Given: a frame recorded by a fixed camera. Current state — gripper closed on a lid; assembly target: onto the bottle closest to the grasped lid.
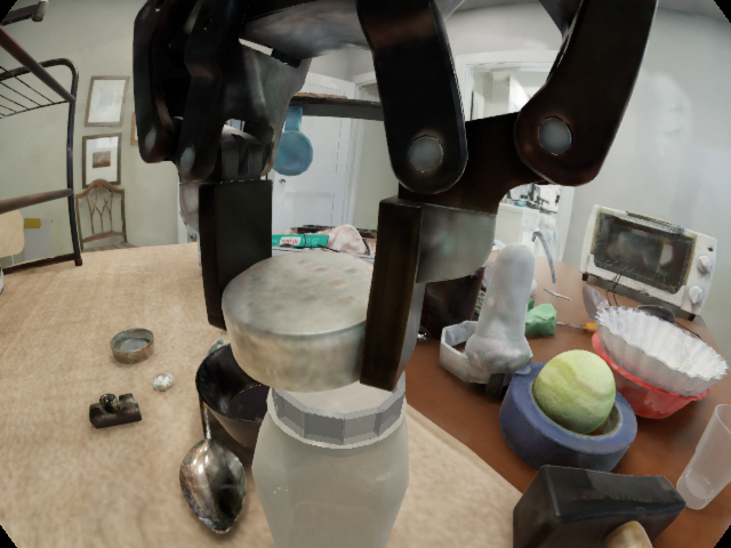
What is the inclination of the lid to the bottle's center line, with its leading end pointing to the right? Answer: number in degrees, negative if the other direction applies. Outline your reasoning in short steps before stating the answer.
Leading end at (311, 336)
10 mm back along its center line: (308, 303)
If it were straight, that would be at (312, 300)
The difference has a component of 2.9 px to the left
At about 4.09 px/mm, that's 2.9 / 4.09 = 0.7 mm
Its tail end leans asin(0.7 / 10) = 4° that way, so its leading end points to the right
=> +4
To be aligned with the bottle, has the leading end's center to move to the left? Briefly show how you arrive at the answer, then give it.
Leading end at (311, 336), bottle at (338, 372)
Gap along the axis ≈ 7.9 mm
Pushed straight on, it lands at (310, 362)
Its miss has a component of 28.6 px to the left
Scale that way ≈ 3.79 px/mm
Offset = 28.6 / 3.79 = 7.5 mm
=> no
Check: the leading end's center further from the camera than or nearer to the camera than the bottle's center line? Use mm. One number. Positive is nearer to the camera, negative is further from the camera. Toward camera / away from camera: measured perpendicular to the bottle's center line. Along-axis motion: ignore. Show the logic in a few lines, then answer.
Leading end at (311, 336), bottle at (338, 372)
Gap along the axis ≈ 7.9 mm
Pushed straight on, it lands at (310, 362)
Its miss has a component of 8.5 px further from the camera
Scale that way ≈ 2.11 px/mm
Offset = 8.5 / 2.11 = 4.0 mm
=> -4.0
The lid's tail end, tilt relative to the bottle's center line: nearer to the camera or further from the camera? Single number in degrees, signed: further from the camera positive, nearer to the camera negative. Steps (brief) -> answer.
If it were straight, the lid would be seen about 61° from end-on
It's seen about 52° from end-on
Its tail end leans 61 - 52 = 9° nearer to the camera, so its leading end points further from the camera
=> -9
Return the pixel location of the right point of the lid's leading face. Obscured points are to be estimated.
(390, 335)
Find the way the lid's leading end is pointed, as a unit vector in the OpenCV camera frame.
[-0.04, 0.90, 0.44]
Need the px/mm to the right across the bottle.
3.9
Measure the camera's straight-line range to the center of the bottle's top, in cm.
8.0 cm
